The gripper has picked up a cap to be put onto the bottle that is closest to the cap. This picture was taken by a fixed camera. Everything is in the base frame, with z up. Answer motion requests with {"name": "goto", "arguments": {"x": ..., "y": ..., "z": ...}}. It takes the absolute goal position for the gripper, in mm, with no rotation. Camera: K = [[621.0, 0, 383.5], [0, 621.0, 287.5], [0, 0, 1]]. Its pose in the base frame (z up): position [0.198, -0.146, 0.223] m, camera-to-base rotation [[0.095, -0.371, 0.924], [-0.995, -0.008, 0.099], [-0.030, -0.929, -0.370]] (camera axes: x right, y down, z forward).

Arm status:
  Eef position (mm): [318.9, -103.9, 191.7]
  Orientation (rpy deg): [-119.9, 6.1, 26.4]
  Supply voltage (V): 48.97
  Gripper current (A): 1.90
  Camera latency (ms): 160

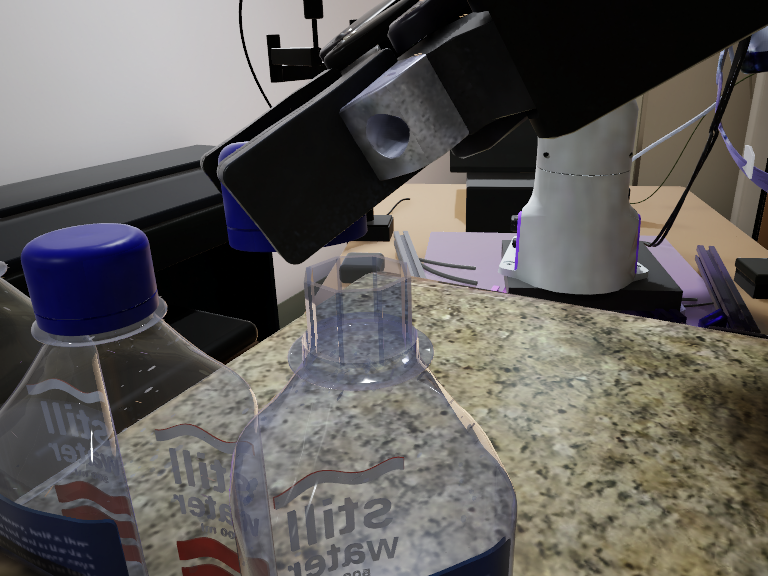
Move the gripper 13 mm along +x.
{"name": "goto", "arguments": {"x": 331.9, "y": -103.9, "z": 191.7}}

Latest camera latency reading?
160 ms

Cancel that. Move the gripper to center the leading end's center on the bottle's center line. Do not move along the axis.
{"name": "goto", "arguments": {"x": 317.2, "y": -116.2, "z": 191.7}}
